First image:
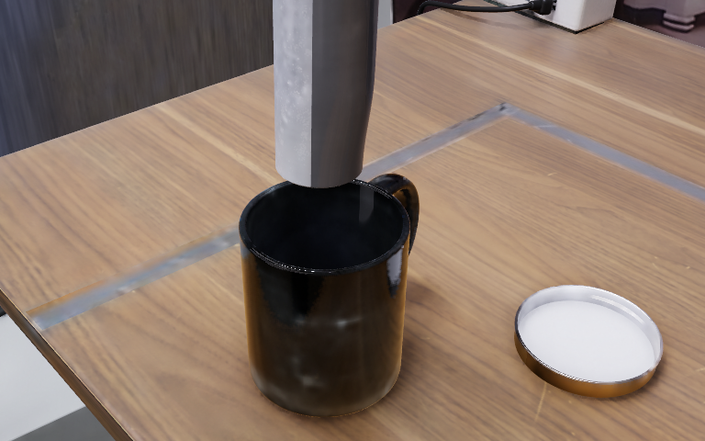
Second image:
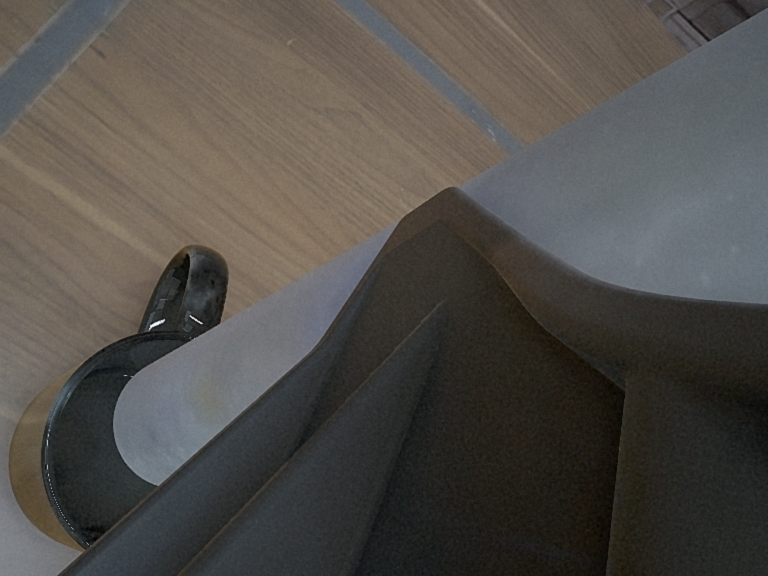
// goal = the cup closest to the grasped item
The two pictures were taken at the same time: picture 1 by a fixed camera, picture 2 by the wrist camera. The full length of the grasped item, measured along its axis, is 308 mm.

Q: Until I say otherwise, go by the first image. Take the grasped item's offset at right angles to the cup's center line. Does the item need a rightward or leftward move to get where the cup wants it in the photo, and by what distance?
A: Rightward, 3 mm

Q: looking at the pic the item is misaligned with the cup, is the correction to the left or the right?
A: to the right

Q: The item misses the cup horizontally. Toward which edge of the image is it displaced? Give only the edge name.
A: left

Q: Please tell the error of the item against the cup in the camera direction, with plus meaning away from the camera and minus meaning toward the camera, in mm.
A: +9 mm

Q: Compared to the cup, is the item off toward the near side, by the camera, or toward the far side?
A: Toward the far side, 9 mm.

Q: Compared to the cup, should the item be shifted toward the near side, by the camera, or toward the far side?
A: Toward the near side, 9 mm.

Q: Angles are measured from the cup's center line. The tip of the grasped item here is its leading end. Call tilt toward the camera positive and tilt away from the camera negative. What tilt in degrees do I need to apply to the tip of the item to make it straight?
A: -2°
